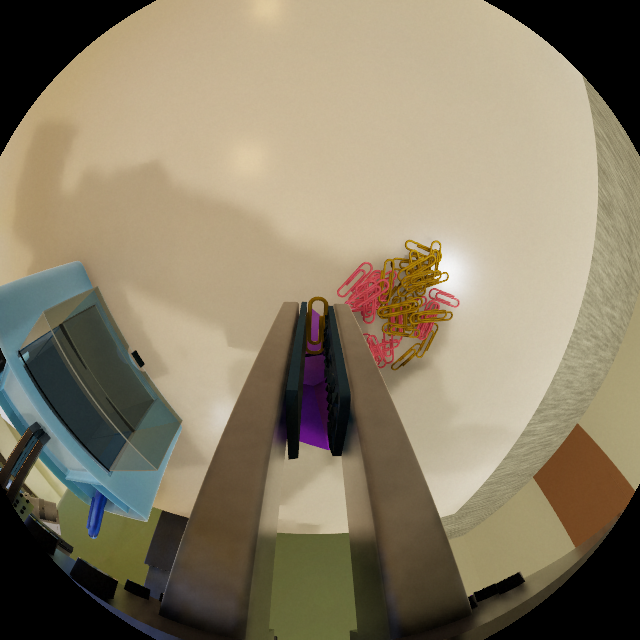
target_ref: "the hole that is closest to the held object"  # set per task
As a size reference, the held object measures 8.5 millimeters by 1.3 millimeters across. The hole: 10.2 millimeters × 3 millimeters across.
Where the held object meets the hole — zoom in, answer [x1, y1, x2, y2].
[230, 310, 340, 420]
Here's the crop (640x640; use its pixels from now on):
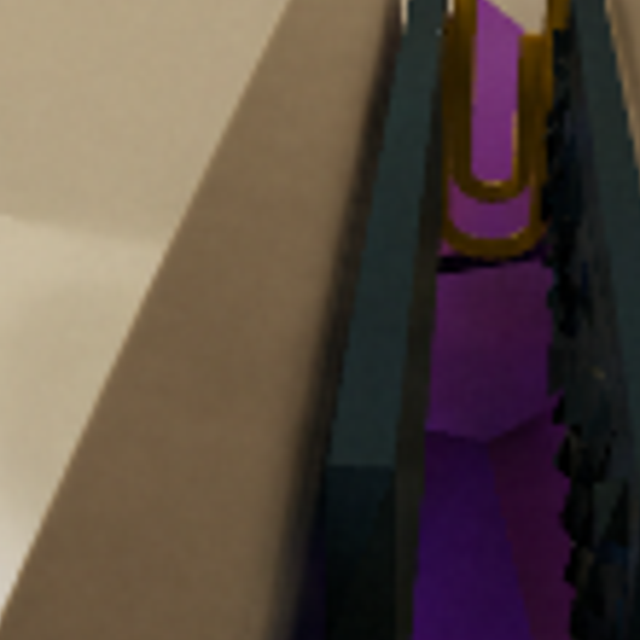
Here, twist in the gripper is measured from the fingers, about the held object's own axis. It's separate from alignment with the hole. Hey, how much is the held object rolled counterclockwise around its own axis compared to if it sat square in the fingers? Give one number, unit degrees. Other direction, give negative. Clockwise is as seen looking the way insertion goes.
-1.2
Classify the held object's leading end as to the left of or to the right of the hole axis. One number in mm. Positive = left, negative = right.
-1
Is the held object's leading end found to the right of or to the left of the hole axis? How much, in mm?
right, 1 mm
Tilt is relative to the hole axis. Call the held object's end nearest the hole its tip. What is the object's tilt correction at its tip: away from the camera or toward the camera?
The tip needs 21.0° toward the camera.
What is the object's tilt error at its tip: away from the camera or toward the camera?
The tip is off by 21.0° away from the camera.
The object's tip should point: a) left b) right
b
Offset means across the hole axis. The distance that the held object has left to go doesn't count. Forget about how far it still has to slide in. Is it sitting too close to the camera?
Yes
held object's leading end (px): [487, 255]
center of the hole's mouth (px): [481, 258]
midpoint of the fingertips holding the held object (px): [495, 99]
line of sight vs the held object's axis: 40.5°
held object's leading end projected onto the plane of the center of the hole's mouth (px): [490, 270]
